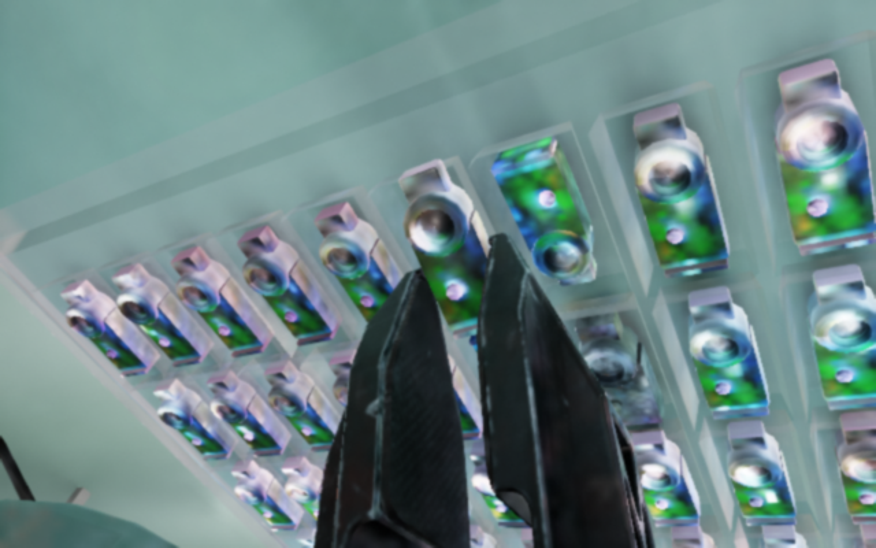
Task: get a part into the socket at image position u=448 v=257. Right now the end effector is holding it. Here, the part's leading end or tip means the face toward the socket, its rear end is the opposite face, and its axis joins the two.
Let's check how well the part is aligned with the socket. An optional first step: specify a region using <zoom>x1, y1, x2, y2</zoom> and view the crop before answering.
<zoom>210, 0, 720, 510</zoom>
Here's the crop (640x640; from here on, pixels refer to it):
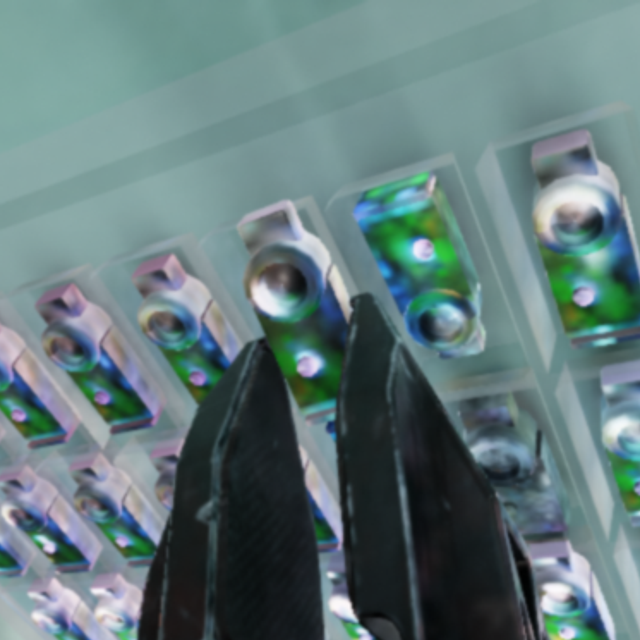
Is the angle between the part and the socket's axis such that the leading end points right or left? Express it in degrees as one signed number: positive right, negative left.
0.0
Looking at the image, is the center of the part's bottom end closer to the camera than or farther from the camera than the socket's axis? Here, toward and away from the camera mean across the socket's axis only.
closer
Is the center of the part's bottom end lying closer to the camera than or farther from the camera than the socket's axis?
closer
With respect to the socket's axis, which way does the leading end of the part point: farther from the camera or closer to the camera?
farther
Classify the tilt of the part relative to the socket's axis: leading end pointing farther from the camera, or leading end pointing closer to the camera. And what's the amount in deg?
15.2 degrees farther
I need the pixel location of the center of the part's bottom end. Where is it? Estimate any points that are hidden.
[308, 303]
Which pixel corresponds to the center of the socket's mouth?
[299, 323]
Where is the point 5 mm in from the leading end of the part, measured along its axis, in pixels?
[303, 315]
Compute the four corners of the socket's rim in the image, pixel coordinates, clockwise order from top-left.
[191, 241], [305, 207], [399, 399], [294, 417]
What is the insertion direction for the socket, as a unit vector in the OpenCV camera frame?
[0.25, -0.62, 0.74]
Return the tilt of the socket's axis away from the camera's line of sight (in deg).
40.7
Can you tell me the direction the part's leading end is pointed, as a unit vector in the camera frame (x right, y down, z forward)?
[0.17, -0.42, 0.89]
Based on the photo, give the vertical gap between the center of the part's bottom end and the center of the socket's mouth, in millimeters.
9
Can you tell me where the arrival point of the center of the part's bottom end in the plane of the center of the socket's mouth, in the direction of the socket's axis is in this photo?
[321, 271]
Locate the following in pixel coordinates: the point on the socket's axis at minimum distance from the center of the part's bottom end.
[286, 356]
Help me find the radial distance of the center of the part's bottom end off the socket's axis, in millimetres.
12
